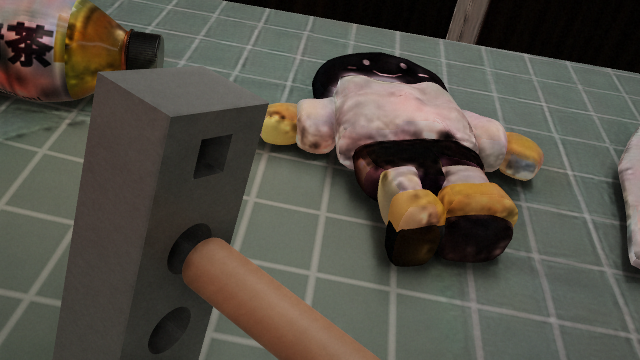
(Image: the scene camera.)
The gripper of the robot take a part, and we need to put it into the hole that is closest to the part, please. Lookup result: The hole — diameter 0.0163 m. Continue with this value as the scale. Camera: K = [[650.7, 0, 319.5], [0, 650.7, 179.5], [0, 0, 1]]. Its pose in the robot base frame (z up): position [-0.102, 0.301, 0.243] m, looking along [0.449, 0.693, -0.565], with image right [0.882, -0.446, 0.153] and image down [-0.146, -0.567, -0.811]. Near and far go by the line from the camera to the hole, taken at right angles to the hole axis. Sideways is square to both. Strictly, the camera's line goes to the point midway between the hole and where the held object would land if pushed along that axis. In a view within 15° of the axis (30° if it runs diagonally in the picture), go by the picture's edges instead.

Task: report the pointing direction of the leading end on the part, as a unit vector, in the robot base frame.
[-0.44, 0.89, 0.09]

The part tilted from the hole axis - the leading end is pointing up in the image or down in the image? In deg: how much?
up, 2 degrees

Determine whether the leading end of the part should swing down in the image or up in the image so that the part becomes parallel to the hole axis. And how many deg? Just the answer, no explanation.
down, 2 degrees

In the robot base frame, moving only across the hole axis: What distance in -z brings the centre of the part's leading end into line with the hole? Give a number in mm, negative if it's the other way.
-1.5

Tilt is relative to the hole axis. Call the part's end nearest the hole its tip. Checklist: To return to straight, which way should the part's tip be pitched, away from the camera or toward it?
The tip should be pitched 5° away from the camera.

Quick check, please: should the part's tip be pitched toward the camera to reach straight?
No

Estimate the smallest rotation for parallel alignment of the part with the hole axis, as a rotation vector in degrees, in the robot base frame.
[-5, -2, -2]

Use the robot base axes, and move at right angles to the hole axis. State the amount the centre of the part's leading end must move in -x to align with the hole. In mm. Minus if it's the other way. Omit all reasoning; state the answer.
0.6

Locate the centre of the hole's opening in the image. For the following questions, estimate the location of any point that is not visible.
(190, 249)

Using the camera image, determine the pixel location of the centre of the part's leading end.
(197, 256)

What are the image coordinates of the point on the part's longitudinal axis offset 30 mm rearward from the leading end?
(278, 319)

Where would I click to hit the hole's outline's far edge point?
(202, 258)

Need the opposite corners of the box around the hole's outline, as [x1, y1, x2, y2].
[167, 223, 211, 274]

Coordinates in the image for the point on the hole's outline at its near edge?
(176, 239)

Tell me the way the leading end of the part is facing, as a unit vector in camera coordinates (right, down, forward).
[-0.78, -0.51, 0.37]

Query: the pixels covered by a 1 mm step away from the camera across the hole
1.9

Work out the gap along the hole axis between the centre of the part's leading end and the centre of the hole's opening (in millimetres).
2.3 mm

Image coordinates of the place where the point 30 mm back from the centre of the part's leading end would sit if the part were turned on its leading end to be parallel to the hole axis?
(277, 314)

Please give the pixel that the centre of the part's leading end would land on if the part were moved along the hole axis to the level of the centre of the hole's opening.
(191, 252)
